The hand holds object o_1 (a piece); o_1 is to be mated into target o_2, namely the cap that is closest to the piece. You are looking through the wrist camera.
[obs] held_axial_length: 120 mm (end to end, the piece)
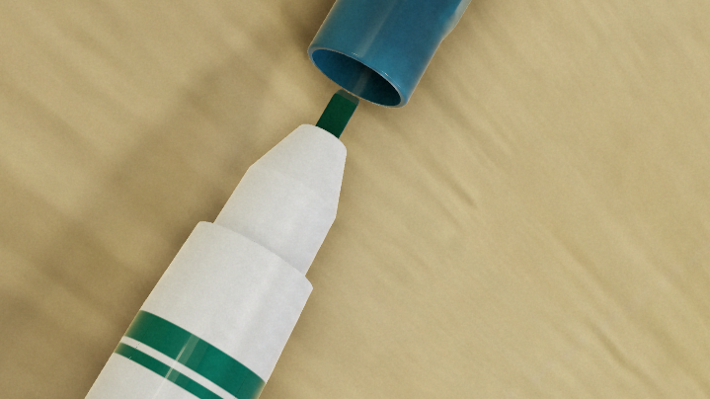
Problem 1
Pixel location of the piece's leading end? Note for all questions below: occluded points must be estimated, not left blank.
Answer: (351, 90)
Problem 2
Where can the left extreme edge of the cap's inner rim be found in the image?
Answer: (312, 53)
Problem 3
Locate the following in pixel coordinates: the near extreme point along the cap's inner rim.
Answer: (364, 64)
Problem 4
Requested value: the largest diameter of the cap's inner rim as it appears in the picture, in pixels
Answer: 100 px
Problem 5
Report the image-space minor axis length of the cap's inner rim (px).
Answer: 30 px
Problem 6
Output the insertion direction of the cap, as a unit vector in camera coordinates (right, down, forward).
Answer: [0.49, -0.86, 0.13]
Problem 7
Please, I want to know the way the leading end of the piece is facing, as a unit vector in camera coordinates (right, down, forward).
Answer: [0.49, -0.85, 0.20]
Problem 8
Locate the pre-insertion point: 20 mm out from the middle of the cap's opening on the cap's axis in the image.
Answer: (280, 210)
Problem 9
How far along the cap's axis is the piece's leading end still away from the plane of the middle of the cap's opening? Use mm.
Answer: 3 mm
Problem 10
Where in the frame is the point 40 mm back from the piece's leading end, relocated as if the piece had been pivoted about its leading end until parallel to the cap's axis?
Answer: (190, 373)
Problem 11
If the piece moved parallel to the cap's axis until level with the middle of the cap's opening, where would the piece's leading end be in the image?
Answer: (365, 67)
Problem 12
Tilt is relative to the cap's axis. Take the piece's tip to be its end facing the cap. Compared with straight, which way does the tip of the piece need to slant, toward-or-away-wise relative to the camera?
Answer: Toward the camera
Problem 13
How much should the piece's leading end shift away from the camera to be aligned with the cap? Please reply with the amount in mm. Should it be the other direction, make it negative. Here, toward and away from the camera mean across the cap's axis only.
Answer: 6
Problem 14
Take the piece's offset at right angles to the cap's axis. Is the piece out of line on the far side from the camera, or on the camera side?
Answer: On the camera side, 6 mm.
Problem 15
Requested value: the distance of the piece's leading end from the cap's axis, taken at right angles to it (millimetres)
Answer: 6 mm
